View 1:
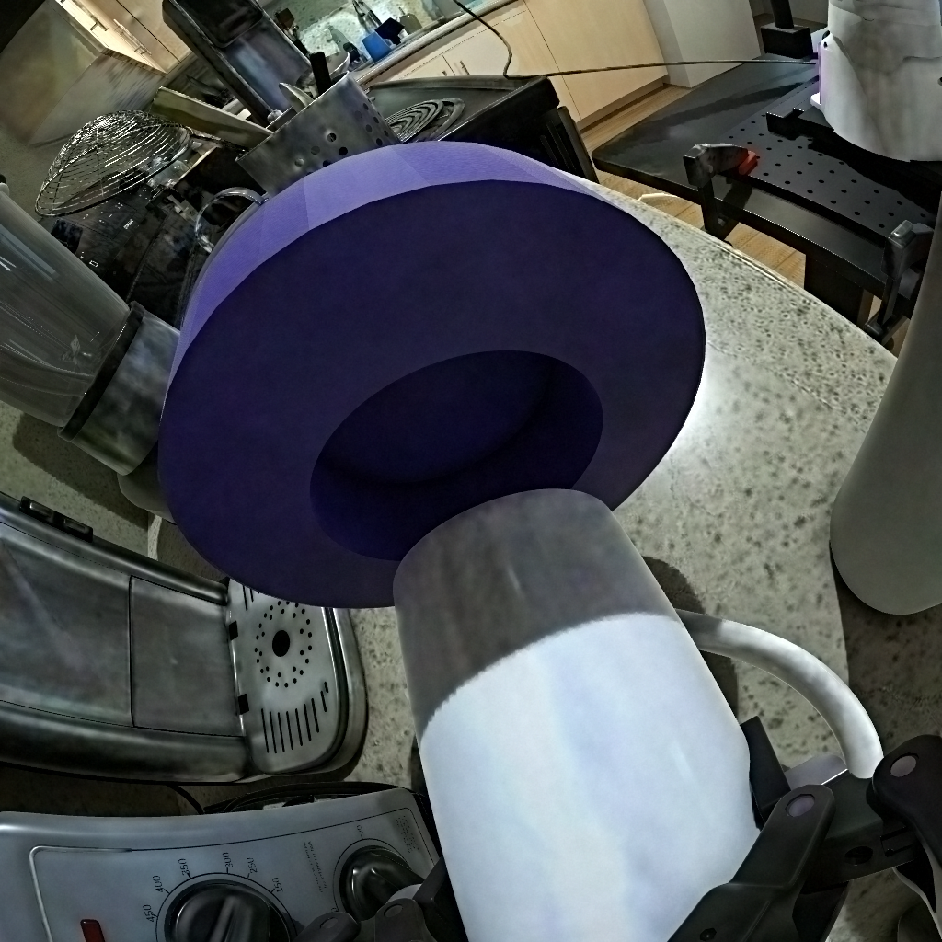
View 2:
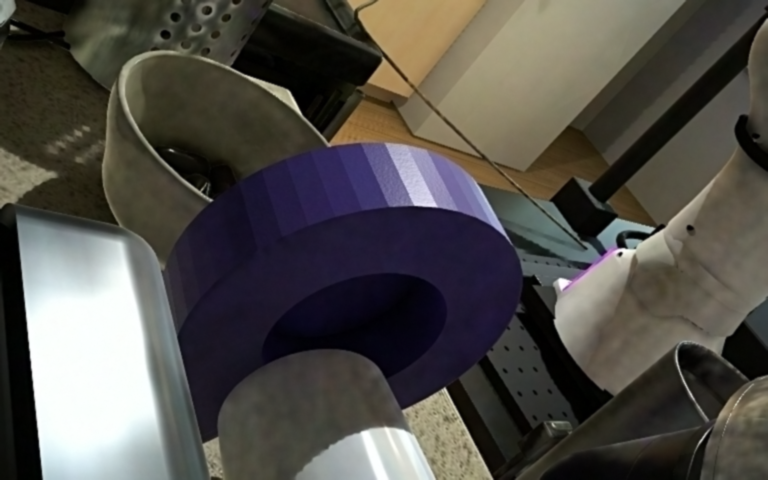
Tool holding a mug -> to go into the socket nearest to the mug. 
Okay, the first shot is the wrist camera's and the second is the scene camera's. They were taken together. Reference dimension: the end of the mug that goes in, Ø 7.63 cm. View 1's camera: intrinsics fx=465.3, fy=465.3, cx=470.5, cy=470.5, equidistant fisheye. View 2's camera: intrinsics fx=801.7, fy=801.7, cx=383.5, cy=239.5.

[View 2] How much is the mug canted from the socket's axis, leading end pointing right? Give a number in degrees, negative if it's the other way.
-1

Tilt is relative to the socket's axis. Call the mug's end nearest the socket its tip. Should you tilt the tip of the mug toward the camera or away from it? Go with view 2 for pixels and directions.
toward

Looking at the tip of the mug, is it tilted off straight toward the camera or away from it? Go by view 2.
Away

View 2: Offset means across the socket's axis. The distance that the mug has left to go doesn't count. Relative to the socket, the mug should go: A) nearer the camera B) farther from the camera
A
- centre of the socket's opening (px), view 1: (465, 478)
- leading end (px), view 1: (503, 557)
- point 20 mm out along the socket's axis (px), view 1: (493, 542)
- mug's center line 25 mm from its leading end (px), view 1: (530, 628)
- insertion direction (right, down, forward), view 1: [-0.33, -0.75, 0.58]
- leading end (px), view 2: (301, 400)
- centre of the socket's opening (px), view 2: (356, 338)
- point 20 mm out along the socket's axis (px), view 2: (370, 377)
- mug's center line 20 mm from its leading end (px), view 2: (313, 440)
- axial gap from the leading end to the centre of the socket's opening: 0.90 cm
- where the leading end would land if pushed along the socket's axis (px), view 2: (296, 383)
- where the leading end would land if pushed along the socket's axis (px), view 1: (493, 533)
